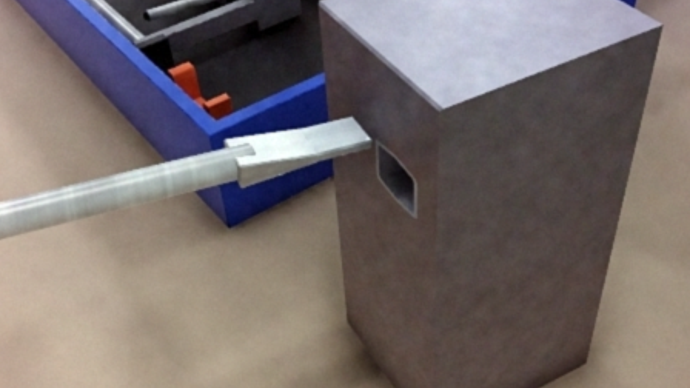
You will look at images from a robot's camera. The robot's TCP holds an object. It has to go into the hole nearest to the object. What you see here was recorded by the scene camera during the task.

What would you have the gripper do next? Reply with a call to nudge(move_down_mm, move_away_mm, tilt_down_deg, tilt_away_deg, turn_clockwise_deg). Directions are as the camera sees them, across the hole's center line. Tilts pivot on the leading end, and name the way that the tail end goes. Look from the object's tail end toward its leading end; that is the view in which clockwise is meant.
nudge(10.4, -5.2, 6, 1, 0)
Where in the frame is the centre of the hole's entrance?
x=395, y=178
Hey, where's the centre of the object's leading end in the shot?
x=362, y=131
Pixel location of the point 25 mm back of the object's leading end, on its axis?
x=237, y=162
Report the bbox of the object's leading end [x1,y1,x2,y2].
[352, 115, 373, 149]
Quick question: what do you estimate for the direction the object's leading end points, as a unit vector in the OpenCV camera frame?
[0.92, -0.25, 0.31]
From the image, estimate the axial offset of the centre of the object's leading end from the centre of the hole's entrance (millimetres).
0.6
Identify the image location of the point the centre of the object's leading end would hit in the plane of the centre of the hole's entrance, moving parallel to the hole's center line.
x=365, y=130
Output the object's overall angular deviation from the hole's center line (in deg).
7
